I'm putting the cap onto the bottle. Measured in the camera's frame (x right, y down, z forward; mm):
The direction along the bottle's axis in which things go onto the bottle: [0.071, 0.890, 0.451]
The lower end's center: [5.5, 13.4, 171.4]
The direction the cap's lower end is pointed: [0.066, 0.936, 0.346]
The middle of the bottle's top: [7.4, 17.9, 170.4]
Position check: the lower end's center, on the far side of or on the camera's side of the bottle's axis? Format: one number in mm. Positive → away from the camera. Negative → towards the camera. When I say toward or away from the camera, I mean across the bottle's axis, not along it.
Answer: 2.9
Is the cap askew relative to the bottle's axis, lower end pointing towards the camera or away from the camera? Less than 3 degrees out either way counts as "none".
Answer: Towards
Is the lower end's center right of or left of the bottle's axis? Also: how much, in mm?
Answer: Left, 1.7 mm
